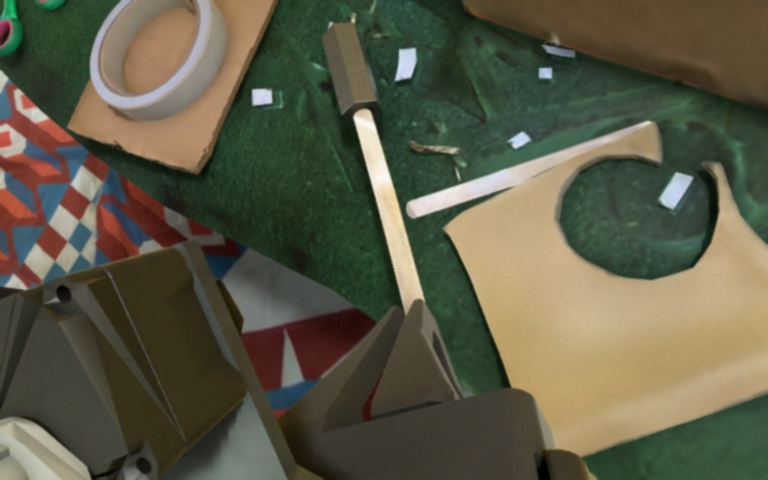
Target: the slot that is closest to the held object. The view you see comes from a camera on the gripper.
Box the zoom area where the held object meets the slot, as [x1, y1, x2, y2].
[290, 60, 400, 170]
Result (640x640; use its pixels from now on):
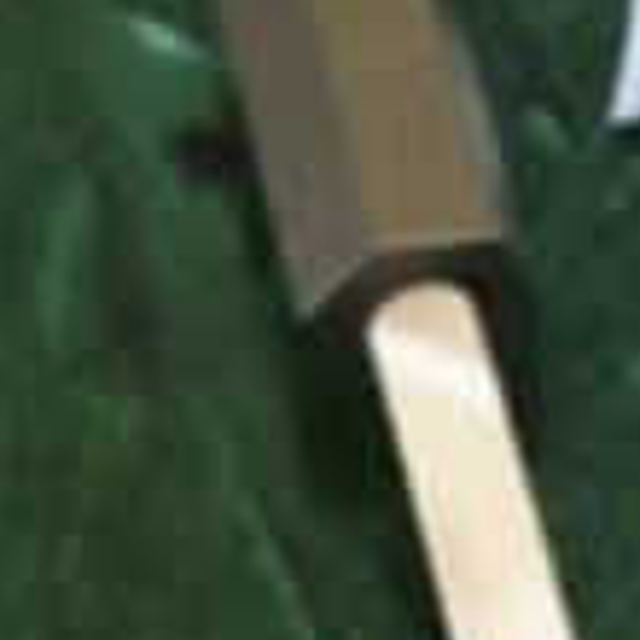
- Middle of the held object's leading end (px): (414, 296)
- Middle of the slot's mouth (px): (422, 310)
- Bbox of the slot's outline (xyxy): [351, 271, 493, 348]
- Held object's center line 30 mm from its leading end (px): (497, 604)
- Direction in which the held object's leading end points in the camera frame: [-0.24, -0.91, 0.33]
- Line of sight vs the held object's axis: 55°
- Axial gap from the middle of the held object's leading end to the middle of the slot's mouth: 2.2 mm
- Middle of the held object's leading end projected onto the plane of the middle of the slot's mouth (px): (408, 274)
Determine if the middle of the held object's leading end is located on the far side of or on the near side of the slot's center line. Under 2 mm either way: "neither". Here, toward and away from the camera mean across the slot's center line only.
Near side
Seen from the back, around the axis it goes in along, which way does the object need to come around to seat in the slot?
Counterclockwise
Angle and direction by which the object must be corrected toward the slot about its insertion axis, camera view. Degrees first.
8° counterclockwise
